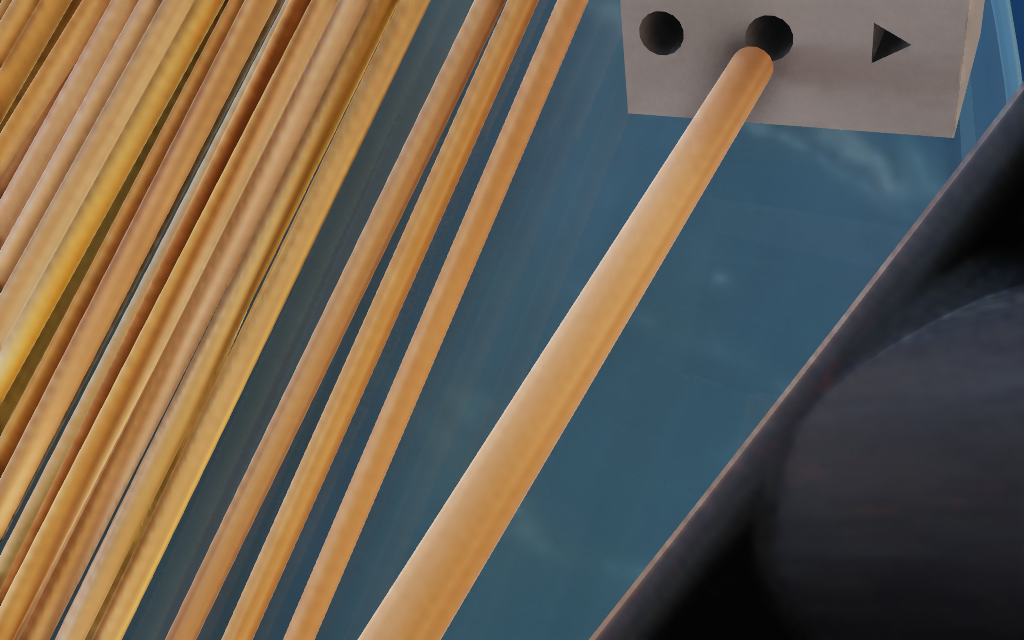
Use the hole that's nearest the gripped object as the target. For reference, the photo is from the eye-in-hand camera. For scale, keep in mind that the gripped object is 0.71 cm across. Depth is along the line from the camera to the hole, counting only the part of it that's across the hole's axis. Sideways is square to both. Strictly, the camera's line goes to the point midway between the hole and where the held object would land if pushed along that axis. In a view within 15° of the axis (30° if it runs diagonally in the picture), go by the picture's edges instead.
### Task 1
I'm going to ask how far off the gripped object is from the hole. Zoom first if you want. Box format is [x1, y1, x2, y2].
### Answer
[670, 20, 850, 200]
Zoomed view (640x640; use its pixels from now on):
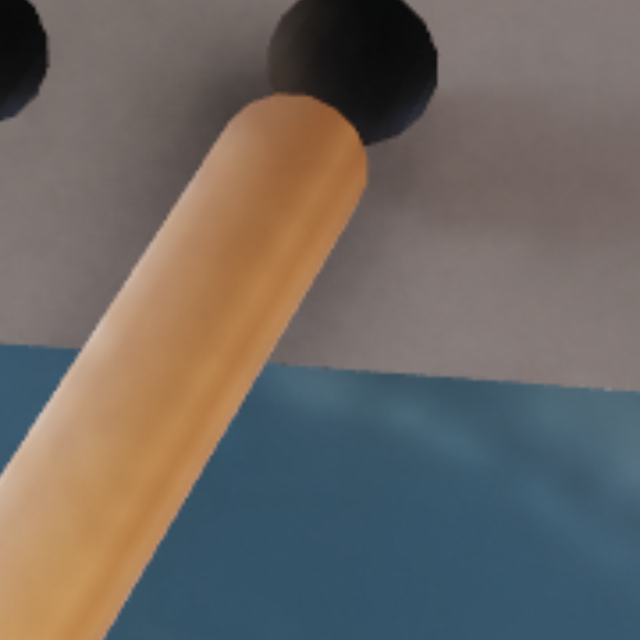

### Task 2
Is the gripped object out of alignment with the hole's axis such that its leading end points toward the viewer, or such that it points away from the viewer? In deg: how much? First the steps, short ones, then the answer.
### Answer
Leading end at x=294, y=160
30 mm back along its center line: x=109, y=463
If it were straight, that would be at x=117, y=460
The difference has a component of 6.6 px away from the viewer
At about 20.66 px/mm, that's 6.6 / 20.66 = 0.3 mm
Its back end leans asin(0.3 / 30) = 1° that way, so its leading end points toward the viewer
=> 1 deg toward

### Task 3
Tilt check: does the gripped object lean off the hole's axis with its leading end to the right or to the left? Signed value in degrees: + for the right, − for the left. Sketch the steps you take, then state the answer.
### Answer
Leading end at x=294, y=160
30 mm back along its center line: x=109, y=463
If it were straight, that would be at x=117, y=460
The difference has a component of 6.2 px to the left
At about 23.96 px/mm, that's 6.2 / 23.96 = 0.3 mm
Its back end leans asin(0.3 / 30) = 1° that way, so its leading end points to the right
=> 1

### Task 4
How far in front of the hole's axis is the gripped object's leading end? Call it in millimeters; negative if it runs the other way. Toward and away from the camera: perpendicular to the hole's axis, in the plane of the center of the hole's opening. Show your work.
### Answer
Leading end at x=294, y=160, hole at x=352, y=65
Gap along the axis ≈ 2.7 mm
Pushed straight in, it lands at x=309, y=136
Its miss has a component of 83.3 px away from the viewer
Scale that way ≈ 19.85 px/mm
Offset = 83.3 / 19.85 = 4.2 mm
=> -4.2
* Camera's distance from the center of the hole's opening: 19.7 cm
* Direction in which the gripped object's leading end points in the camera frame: [0.41, -0.58, 0.70]
